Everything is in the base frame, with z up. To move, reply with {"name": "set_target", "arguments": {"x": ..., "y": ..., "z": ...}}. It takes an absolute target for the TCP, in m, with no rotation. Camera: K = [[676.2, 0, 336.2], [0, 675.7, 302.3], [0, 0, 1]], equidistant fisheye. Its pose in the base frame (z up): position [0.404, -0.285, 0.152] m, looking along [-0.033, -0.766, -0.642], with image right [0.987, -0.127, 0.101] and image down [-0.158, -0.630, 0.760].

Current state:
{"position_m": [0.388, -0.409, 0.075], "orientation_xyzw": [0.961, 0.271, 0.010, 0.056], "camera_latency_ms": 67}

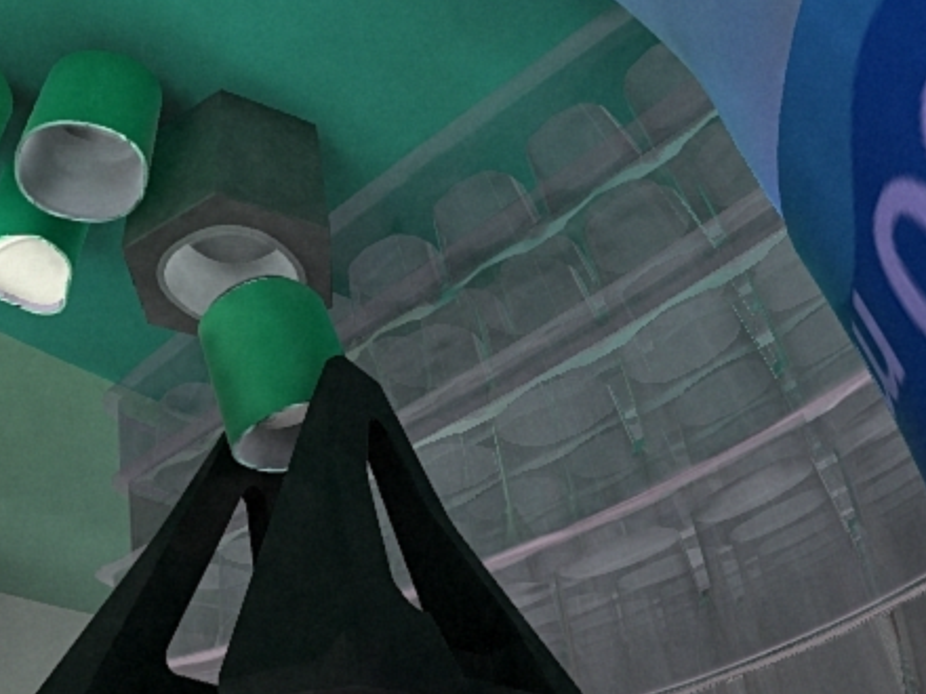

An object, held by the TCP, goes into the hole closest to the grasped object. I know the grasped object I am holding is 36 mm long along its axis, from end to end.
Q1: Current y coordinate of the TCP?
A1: -0.409
